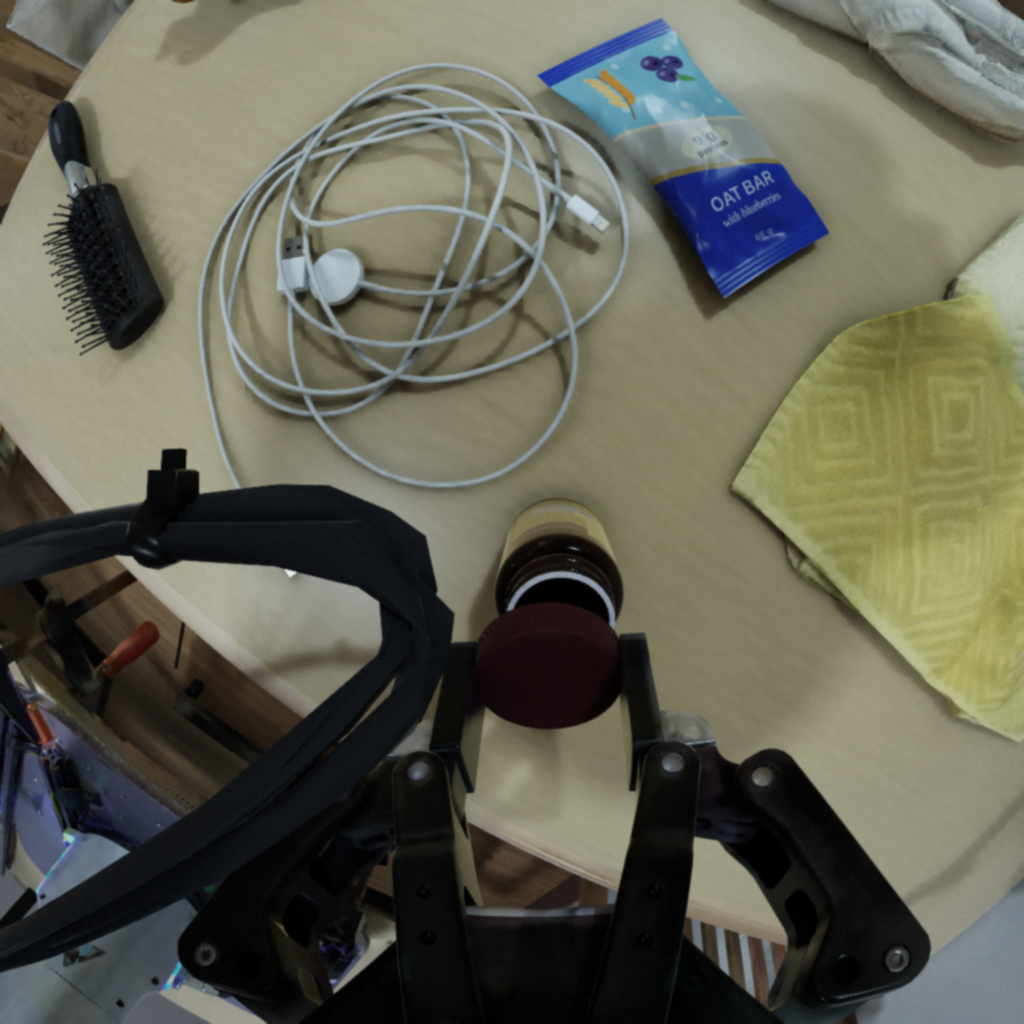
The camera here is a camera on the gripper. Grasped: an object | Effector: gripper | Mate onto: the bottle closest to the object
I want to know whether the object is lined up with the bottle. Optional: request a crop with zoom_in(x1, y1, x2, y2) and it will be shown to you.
zoom_in(420, 500, 690, 770)
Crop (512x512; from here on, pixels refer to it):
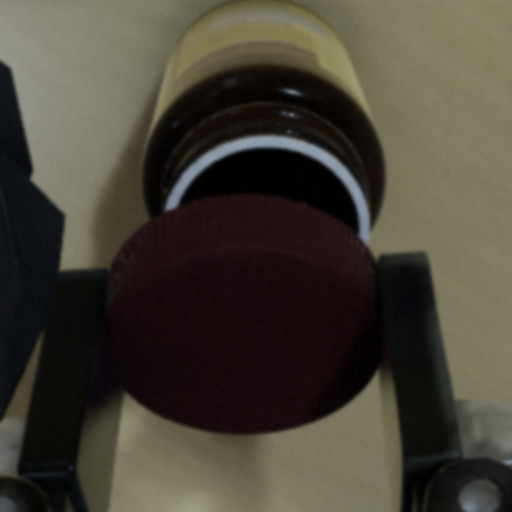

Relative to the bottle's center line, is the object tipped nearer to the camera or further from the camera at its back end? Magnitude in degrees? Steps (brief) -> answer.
If it were straight, the object would be seen about 30° from end-on
It's seen about 46° from end-on
Its back end leans 46 - 30 = 16° further from the camera, so its leading end points nearer to the camera
Answer: further, 16°

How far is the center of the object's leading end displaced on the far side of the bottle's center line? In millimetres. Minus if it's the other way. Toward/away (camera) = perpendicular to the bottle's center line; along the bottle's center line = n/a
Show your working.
Leading end at [244, 299], bottle at [266, 234]
Gap along the axis ≈ 21.5 mm
Pushed straight on, it lands at [244, 236]
Its miss has a component of 1.5 px further from the camera
Scale that way ≈ 5.31 px/mm
Offset = 1.5 / 5.31 = 0.3 mm
Answer: 0.3

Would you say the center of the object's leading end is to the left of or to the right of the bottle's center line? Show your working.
Leading end at [244, 299], bottle at [266, 234]
Gap along the axis ≈ 21.5 mm
Pushed straight on, it lands at [244, 236]
Its miss has a component of 21.8 px to the left
Scale that way ≈ 5.94 px/mm
Offset = 21.8 / 5.94 = 3.7 mm
Answer: left
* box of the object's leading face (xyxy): [106, 193, 381, 386]
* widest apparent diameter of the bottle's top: 208 px
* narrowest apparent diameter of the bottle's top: 186 px
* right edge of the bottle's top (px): [371, 231]
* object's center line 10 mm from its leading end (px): [243, 349]
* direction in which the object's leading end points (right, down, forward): [0.06, -0.49, 0.87]
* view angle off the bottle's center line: 26°
